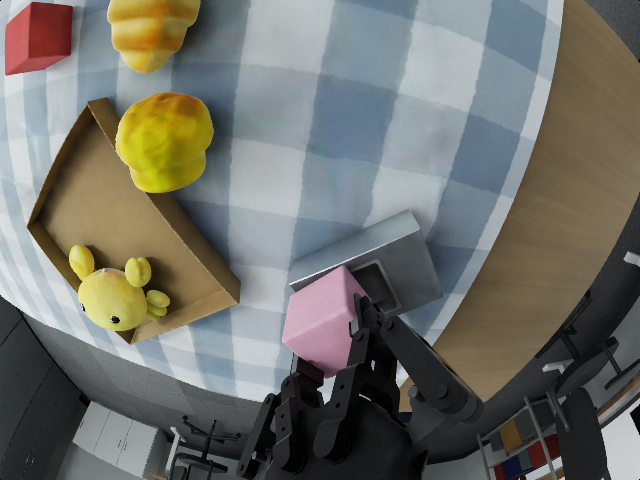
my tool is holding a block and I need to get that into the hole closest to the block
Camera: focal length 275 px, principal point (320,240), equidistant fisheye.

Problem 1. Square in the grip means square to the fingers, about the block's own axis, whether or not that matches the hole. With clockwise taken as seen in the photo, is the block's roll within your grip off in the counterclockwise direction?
No

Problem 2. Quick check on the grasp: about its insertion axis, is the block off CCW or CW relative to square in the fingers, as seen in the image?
CW

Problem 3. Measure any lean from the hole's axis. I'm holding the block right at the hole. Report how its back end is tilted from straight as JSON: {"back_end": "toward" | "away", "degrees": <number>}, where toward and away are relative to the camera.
{"back_end": "toward", "degrees": 6}

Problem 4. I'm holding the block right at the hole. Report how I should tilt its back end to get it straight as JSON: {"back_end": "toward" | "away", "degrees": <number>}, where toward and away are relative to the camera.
{"back_end": "away", "degrees": 6}

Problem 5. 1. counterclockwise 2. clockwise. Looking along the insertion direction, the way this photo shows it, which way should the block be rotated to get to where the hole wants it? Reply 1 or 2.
2

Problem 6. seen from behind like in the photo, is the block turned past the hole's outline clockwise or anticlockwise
anticlockwise

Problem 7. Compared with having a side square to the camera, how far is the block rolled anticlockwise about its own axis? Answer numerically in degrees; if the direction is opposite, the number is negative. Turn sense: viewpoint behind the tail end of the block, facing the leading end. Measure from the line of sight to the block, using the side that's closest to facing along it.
33

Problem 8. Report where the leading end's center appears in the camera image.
(334,301)

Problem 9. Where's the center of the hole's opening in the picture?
(357,298)

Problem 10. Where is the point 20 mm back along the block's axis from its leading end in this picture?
(334,319)

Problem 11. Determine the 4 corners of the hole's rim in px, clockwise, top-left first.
(313,287), (376,262), (398,306), (342,327)

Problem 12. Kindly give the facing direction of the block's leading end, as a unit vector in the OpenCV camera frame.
[0.03, -0.42, 0.90]

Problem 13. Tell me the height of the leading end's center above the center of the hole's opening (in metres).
0.004

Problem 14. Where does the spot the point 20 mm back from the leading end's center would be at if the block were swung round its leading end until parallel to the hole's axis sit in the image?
(334,321)

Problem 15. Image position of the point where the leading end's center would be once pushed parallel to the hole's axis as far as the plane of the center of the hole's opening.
(334,298)

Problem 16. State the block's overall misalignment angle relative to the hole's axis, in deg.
6
